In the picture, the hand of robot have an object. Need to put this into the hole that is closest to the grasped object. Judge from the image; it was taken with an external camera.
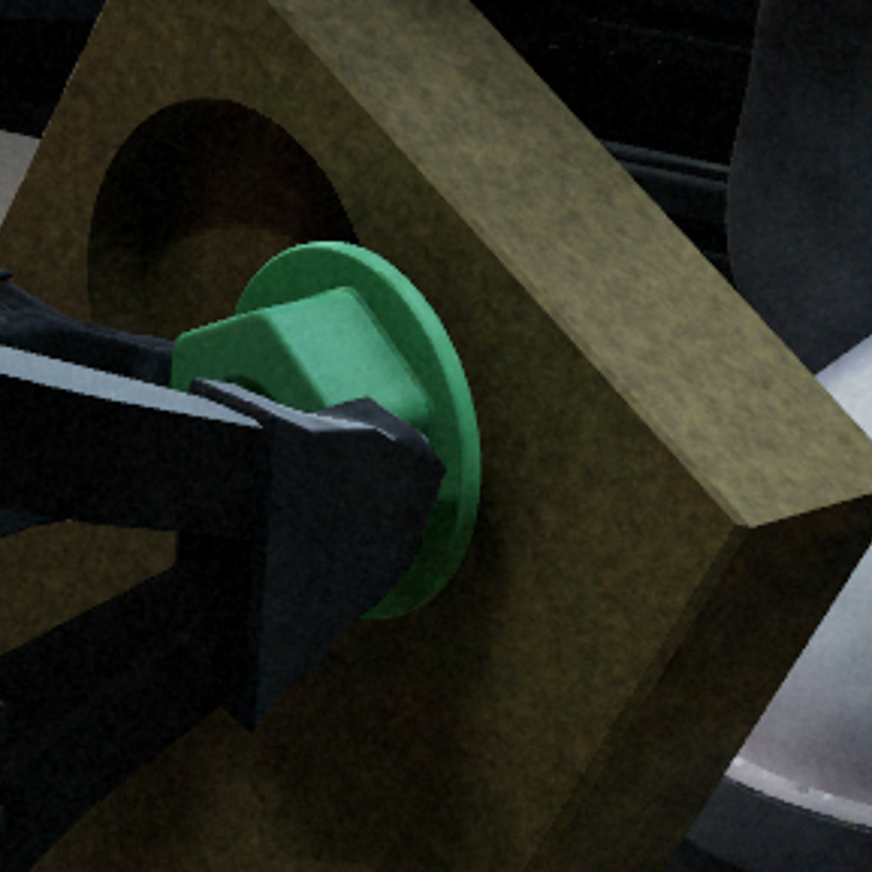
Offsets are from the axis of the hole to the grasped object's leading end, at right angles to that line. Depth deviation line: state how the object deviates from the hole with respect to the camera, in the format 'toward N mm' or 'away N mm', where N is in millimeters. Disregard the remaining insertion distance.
toward 19 mm
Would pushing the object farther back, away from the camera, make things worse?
No
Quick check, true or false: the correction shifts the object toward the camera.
False
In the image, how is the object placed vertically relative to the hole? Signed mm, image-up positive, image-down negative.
-14 mm
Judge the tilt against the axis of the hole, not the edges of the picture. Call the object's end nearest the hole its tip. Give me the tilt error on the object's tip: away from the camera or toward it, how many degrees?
Toward the camera, 5°
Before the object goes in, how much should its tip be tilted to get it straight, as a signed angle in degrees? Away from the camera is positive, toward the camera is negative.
+5°
